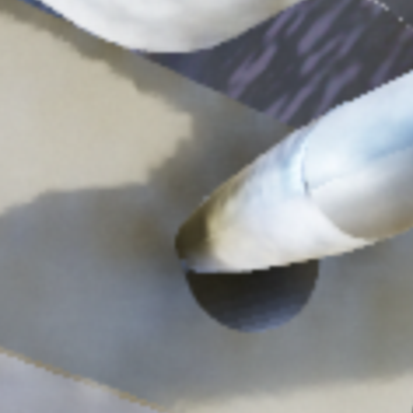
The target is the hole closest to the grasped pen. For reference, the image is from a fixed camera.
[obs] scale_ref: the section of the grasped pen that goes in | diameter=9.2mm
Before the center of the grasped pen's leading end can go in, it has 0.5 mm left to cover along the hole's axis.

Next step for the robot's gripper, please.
Swing the grasped pen's tail end 3° down in the image and 3° toward the camera, pivoting on its leading end. Move the grasped pen 2.0 mm down in the image and 4.1 mm away from the camera. Then slide it straight in.
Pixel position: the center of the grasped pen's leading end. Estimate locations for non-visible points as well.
[200, 244]
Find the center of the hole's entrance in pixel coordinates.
[252, 256]
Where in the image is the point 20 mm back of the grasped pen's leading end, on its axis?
[349, 178]
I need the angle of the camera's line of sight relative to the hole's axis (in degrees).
29°
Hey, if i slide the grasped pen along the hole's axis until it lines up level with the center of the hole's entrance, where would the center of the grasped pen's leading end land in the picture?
[196, 245]
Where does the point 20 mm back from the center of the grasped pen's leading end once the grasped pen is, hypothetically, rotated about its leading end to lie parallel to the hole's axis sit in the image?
[340, 199]
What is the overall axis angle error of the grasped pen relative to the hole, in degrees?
5°
